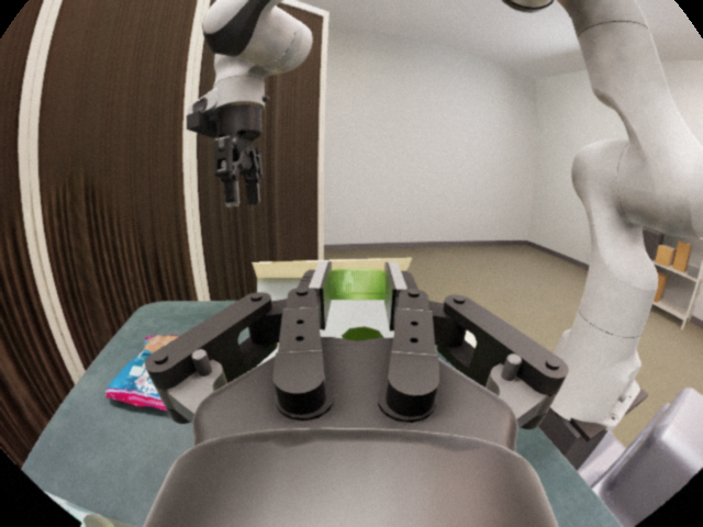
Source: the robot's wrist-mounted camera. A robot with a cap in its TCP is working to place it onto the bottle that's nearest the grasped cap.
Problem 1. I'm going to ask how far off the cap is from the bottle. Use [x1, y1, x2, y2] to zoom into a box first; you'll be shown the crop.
[260, 230, 400, 370]
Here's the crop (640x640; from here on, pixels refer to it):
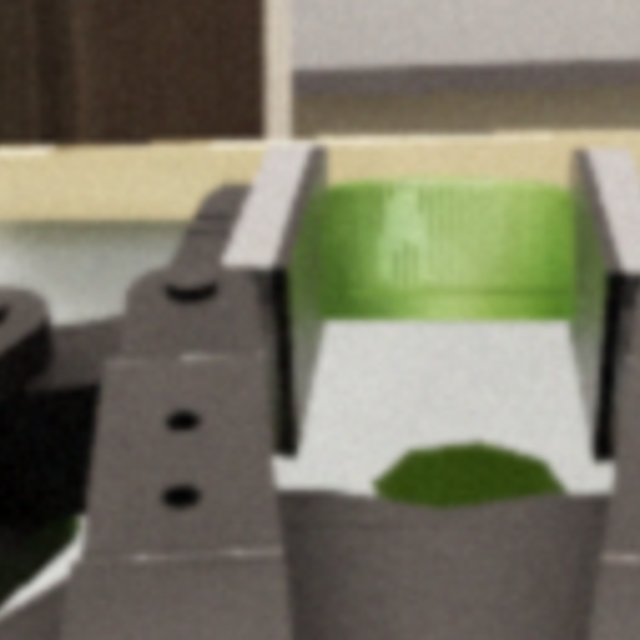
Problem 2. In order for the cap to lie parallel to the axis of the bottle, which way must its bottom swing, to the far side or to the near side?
Far side
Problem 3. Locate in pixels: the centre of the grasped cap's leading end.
[447, 320]
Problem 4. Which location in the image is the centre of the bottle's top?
[471, 490]
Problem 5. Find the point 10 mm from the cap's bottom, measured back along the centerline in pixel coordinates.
[447, 236]
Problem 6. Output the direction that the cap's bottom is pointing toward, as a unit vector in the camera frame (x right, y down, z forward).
[-0.01, 0.99, -0.11]
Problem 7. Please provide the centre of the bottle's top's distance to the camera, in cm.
16.7 cm
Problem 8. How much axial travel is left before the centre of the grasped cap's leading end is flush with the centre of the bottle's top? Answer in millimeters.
23.8 mm
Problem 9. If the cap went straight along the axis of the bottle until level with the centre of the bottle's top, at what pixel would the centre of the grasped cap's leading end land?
[441, 489]
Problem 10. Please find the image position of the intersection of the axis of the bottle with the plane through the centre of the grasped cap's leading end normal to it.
[479, 321]
